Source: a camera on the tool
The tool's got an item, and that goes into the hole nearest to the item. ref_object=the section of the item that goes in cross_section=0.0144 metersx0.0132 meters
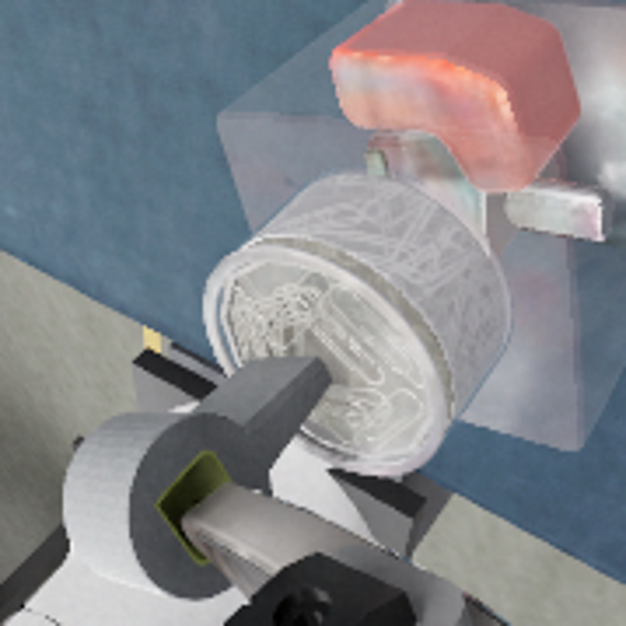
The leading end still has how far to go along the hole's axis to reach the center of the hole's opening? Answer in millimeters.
3.4 mm
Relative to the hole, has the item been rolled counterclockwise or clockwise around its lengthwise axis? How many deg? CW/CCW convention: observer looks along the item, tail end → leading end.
0.5° clockwise
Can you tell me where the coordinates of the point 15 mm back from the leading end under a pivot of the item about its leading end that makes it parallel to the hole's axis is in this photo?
(262, 514)
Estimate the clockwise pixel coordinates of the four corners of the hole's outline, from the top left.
(208, 449), (248, 512), (201, 566), (157, 503)
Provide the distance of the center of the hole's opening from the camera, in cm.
17.6 cm
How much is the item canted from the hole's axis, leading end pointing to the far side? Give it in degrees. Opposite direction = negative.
5.3
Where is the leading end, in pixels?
(207, 506)
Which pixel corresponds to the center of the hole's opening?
(204, 508)
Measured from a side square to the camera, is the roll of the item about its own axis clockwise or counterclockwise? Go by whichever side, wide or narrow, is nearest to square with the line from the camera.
Clockwise
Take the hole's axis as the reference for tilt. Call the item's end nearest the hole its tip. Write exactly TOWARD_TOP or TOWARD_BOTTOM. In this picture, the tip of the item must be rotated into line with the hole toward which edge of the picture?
TOWARD_BOTTOM
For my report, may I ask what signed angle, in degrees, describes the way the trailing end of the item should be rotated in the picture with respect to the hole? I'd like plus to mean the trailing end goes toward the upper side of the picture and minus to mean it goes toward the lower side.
+17.9°
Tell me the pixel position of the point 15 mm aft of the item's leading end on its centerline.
(249, 540)
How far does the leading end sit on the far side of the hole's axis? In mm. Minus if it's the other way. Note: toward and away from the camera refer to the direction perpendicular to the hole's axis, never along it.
-2.4
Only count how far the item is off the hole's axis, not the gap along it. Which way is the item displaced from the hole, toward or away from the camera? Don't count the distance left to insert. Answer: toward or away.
toward
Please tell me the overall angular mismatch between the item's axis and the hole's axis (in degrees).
18.7
